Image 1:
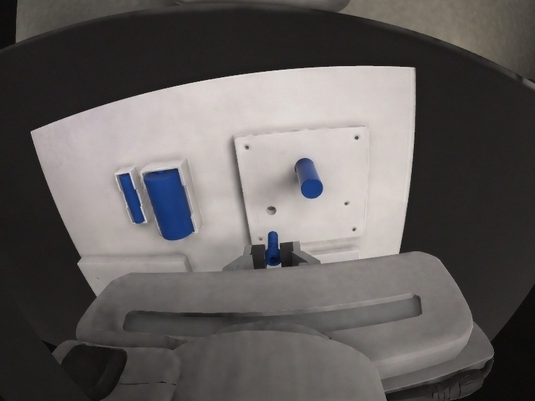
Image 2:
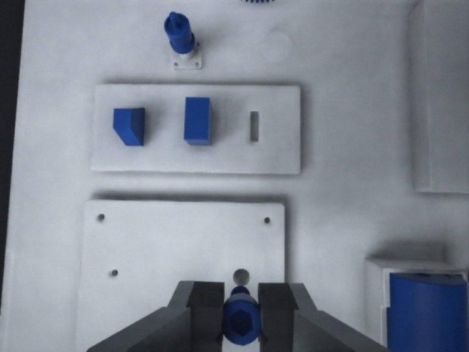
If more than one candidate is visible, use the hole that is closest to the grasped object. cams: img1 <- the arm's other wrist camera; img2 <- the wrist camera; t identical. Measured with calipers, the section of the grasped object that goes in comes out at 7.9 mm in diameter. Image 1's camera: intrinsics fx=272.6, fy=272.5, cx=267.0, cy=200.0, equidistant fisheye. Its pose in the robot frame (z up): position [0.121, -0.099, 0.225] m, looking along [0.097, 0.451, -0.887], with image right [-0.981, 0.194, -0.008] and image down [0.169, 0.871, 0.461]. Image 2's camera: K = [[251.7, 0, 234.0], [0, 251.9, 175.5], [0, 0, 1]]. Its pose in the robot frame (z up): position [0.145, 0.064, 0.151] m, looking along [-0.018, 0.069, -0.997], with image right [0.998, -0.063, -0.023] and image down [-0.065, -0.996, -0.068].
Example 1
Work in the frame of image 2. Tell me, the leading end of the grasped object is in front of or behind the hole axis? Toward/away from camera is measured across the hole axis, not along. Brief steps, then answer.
Image 2: leading end at (240, 295), hole at (241, 277)
Image 1: leading end at (272, 234), hole at (271, 210)
Let g be the gap along the axis, d the offset away from image 2's camera, and s the offset to the right in image 2
s ≈ -0.7 mm
In image 2 it looks 6.8 mm out along the axis: 0.31 g + 0.95 d + 0.01 s = 6.8
In image 1 it looks 19.1 mm out along the axis: 0.49 g - 0.86 d + 0.11 s = 19.1
Solving: g = 32.9 mm, d = -3.6 mm
=> in front
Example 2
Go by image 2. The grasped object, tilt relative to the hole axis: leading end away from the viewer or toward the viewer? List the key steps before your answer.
Leading end at (240, 295)
20 mm back along its center line: (241, 313)
If it were straight, that would be at (240, 321)
The difference has a component of 8.0 px toward the viewer
At about 3.24 px/mm, that's 8.0 / 3.24 = 2.5 mm
Its back end leans asin(2.5 / 20) = 7° that way, so its leading end points away from the viewer
=> away
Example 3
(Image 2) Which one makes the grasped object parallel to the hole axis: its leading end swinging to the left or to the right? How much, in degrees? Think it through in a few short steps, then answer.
Leading end at (240, 295)
20 mm back along its center line: (241, 313)
If it were straight, that would be at (240, 321)
The difference has a component of 0.8 px to the right
At about 3.12 px/mm, that's 0.8 / 3.12 = 0.3 mm
Its back end leans asin(0.3 / 20) = 1° that way, so its leading end points to the left
=> right, 1 degree
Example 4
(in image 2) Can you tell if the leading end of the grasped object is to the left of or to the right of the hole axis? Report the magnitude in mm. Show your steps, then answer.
Leading end at (240, 295), hole at (241, 277)
Gap along the axis ≈ 32.8 mm
Pushed straight in, it lands at (240, 270)
Its miss has a component of 1.3 px to the left
Scale that way ≈ 1.89 px/mm
Offset = 1.3 / 1.89 = 0.7 mm
=> left, 0.7 mm
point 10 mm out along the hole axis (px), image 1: (271, 216)
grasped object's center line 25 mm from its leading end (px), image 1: (273, 257)
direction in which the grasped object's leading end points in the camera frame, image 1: [0.00, -0.57, 0.82]
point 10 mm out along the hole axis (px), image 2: (241, 284)
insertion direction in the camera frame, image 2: [0.02, 0.07, 1.00]
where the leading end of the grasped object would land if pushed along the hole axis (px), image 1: (272, 214)
